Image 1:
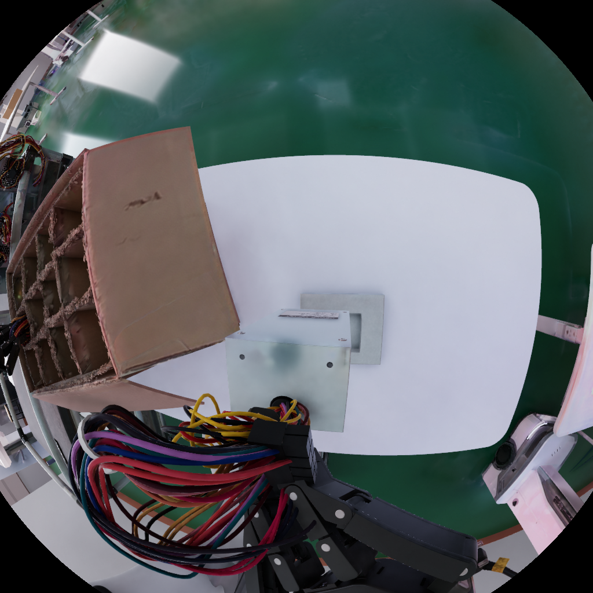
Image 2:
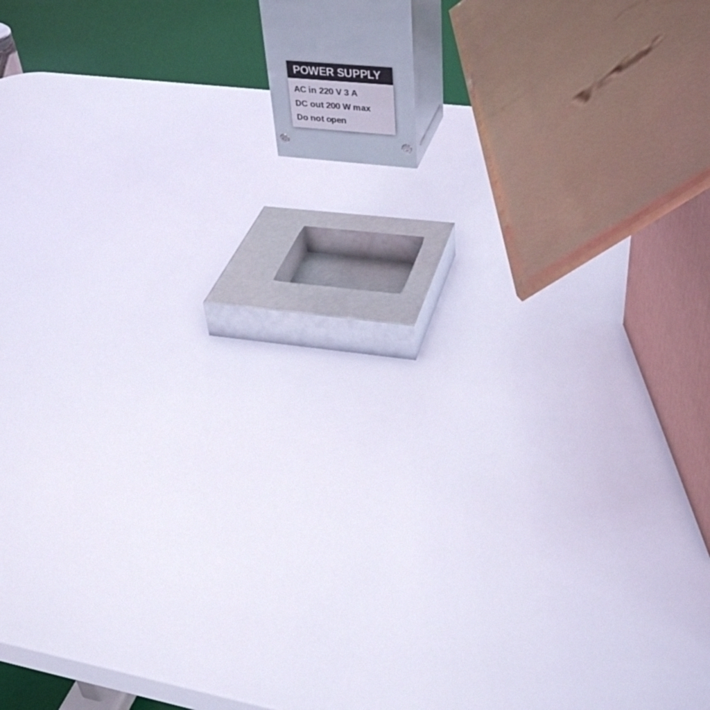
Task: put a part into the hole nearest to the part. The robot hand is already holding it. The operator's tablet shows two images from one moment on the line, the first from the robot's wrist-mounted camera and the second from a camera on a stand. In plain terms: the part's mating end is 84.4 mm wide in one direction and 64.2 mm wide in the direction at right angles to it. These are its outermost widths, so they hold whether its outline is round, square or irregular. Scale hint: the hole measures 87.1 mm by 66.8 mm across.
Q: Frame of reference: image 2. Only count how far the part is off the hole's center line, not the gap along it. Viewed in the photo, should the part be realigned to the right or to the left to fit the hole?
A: Left
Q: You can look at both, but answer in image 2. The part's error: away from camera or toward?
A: Toward the camera.
